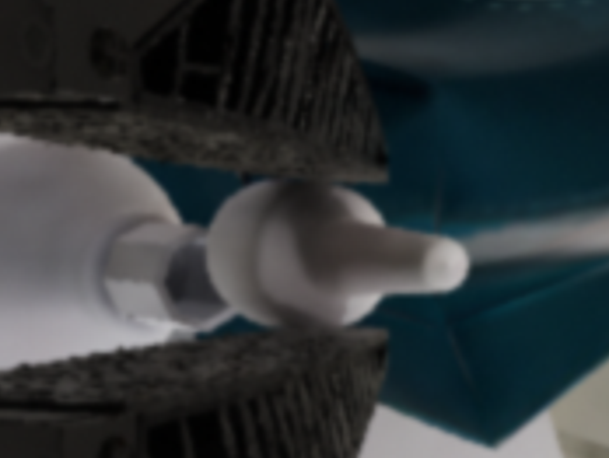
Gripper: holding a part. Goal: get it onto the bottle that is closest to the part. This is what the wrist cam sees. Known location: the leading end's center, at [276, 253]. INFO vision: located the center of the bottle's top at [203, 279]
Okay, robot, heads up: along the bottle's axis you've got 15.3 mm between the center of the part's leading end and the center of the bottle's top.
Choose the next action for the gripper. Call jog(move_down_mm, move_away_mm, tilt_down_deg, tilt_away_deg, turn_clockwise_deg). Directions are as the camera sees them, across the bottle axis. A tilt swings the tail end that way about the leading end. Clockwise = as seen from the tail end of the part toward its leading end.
jog(4.4, 0.5, 0, 13, 0)

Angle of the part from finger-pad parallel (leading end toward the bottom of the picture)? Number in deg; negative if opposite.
0
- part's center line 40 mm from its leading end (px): [437, 263]
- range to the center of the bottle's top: 22.0 cm
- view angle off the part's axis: 25 deg
